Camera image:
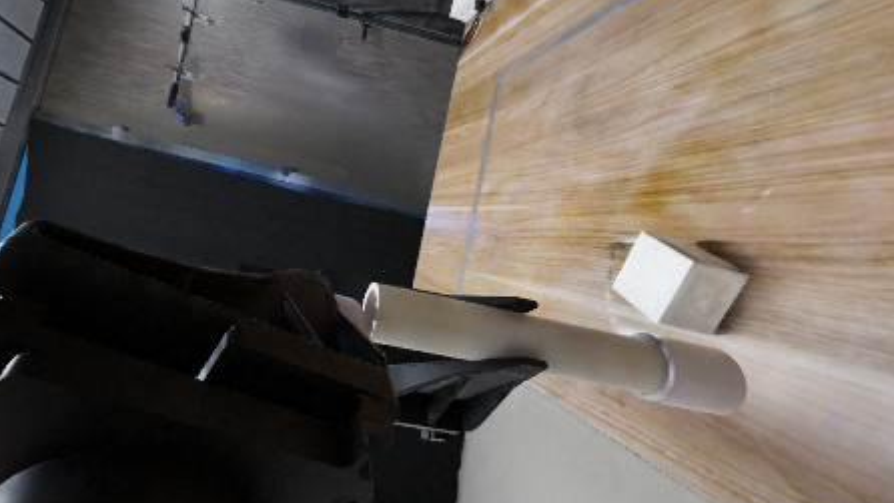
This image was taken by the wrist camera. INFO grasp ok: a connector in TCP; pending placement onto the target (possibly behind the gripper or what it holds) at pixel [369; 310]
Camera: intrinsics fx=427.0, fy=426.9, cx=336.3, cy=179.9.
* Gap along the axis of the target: 10.3 mm
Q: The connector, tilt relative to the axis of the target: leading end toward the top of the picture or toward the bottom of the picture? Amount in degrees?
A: Down, 1 deg
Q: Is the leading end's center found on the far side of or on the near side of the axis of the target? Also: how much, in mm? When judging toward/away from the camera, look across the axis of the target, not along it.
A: Hard to tell from this view: somewhere between 3.0 mm to the near side and 12.0 mm to the far side. A closer look or another angle would help.
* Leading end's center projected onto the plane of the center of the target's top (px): (365, 339)
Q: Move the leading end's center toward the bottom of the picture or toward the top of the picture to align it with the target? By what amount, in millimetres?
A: Up, 12.9 mm
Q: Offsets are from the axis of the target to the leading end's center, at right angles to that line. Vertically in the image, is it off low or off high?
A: Low
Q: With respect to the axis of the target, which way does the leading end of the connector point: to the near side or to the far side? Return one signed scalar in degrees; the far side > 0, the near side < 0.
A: 25
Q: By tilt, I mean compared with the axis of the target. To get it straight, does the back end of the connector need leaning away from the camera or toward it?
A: Away from the camera
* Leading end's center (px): (343, 335)
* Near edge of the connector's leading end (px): (367, 341)
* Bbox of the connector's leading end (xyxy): [322, 298, 368, 375]
